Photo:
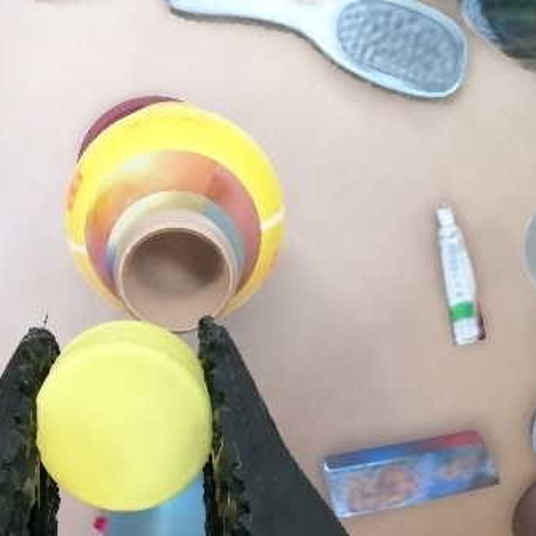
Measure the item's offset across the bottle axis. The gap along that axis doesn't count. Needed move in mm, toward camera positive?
15.6 mm

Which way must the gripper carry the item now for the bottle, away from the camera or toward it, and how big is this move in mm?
Toward the camera, 15.6 mm.

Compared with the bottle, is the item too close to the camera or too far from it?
Too far

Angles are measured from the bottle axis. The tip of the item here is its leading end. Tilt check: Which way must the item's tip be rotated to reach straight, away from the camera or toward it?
The tip must be rotated 13° toward the camera.

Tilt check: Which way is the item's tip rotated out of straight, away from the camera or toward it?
The tip is rotated 13° away from the camera.

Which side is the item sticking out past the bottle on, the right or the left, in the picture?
left
